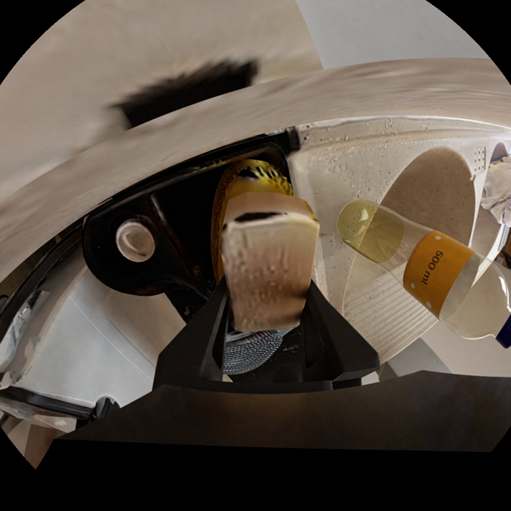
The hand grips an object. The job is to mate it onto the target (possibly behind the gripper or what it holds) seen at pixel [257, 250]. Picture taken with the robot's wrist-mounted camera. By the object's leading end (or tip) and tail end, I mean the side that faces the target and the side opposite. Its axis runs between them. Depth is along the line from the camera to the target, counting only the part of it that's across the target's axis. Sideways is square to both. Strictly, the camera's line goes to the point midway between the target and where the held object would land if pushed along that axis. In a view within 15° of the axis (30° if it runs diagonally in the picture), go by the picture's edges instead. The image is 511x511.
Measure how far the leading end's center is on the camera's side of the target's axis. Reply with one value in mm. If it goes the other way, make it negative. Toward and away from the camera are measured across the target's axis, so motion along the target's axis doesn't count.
5.0

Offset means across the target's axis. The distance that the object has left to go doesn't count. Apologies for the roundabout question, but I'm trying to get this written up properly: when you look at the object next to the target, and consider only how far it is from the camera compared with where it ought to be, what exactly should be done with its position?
Move it farther from the camera

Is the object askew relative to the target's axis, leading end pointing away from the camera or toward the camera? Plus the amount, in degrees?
toward, 3°

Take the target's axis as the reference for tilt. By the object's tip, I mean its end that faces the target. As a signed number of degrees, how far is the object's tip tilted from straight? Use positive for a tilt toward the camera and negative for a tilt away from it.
+3°

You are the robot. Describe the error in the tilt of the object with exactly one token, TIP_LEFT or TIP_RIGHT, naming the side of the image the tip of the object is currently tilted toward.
TIP_RIGHT

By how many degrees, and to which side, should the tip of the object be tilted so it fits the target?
18° to the left

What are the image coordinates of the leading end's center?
(265, 256)

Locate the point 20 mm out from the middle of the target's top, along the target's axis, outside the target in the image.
(265, 263)

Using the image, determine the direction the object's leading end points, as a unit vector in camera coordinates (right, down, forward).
[0.02, -0.62, 0.78]

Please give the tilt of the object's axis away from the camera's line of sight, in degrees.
39°

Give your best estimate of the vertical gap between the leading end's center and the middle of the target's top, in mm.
20.7 mm

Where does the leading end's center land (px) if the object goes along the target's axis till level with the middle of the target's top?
(257, 243)

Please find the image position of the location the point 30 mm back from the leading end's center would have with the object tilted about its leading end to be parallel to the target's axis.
(281, 281)

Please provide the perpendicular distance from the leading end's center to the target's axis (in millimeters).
5.5 mm
